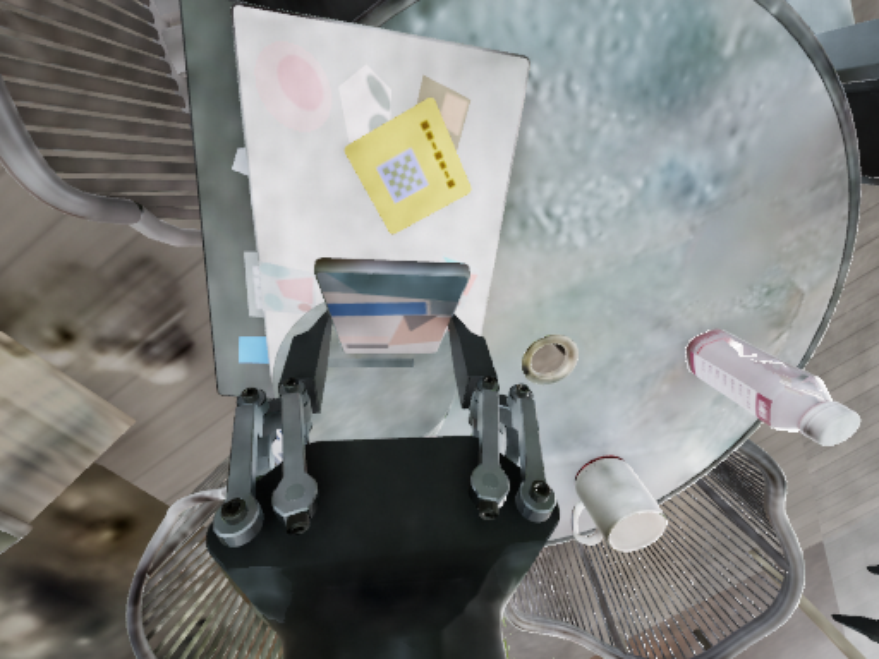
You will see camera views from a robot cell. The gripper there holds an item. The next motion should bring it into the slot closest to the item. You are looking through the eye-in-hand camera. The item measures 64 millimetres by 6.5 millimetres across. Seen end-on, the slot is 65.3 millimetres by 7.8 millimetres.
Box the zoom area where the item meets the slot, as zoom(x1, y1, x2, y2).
zoom(270, 150, 530, 410)
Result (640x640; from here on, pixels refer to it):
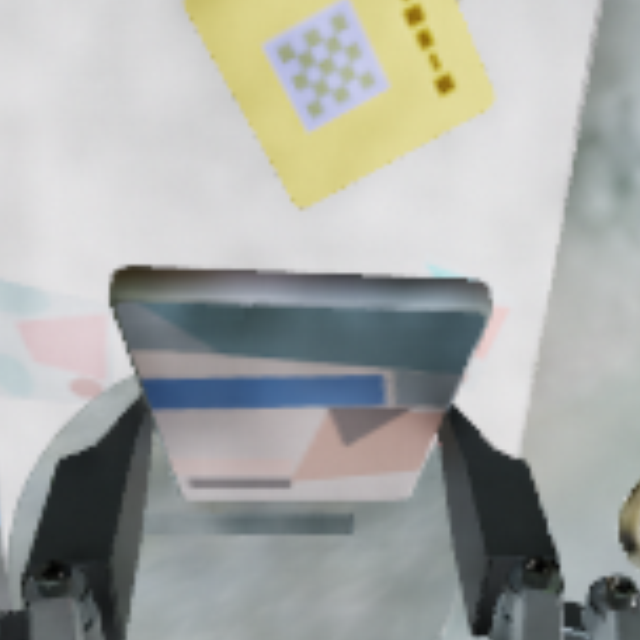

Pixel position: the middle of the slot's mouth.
(246, 523)

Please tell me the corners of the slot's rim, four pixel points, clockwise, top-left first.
(136, 511), (354, 512), (354, 534), (133, 535)

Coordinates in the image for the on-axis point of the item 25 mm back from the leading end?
(298, 459)

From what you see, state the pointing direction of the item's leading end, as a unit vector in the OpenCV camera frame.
[-0.15, 0.36, 0.92]

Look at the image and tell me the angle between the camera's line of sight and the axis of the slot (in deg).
26

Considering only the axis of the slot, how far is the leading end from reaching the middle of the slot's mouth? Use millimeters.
Hard to tell from this far: probably 13 to 40 mm. A closer look would help.

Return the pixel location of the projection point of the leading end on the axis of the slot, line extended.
(242, 487)

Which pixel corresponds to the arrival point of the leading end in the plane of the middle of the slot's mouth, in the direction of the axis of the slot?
(296, 525)

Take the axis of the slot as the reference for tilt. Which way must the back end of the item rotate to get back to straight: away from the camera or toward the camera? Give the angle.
Away from the camera, 10°

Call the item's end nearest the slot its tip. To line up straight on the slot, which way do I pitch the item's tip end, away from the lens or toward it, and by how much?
Toward the lens, 10°

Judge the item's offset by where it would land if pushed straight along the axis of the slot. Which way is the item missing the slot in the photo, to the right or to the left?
It's missing it to the right.

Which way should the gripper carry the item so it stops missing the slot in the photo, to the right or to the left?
It should carry it to the left.
